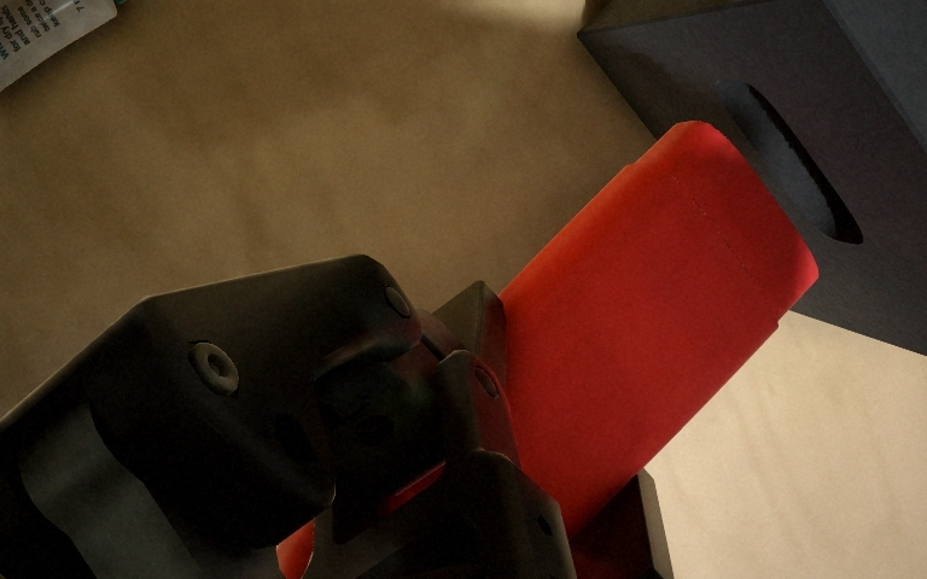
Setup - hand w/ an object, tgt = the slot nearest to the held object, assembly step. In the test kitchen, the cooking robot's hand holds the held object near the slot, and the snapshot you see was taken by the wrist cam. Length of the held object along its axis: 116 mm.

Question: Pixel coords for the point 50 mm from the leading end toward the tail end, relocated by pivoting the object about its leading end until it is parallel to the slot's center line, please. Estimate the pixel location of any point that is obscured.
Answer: (557, 378)
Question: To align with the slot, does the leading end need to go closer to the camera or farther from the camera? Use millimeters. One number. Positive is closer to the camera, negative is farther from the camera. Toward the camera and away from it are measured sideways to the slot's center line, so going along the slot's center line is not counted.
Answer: -6.4
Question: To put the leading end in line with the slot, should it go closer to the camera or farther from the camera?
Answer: Farther
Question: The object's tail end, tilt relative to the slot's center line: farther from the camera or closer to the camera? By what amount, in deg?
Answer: Closer, 9.3 deg
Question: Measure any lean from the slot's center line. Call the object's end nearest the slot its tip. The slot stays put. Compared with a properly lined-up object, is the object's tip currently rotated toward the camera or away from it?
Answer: The tip is rotated 9.3° away from the camera.
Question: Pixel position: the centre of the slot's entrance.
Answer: (789, 163)
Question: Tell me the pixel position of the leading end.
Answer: (747, 201)
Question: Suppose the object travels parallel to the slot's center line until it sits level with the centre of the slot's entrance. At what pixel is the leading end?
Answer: (797, 154)
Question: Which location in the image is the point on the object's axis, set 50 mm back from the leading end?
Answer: (570, 381)
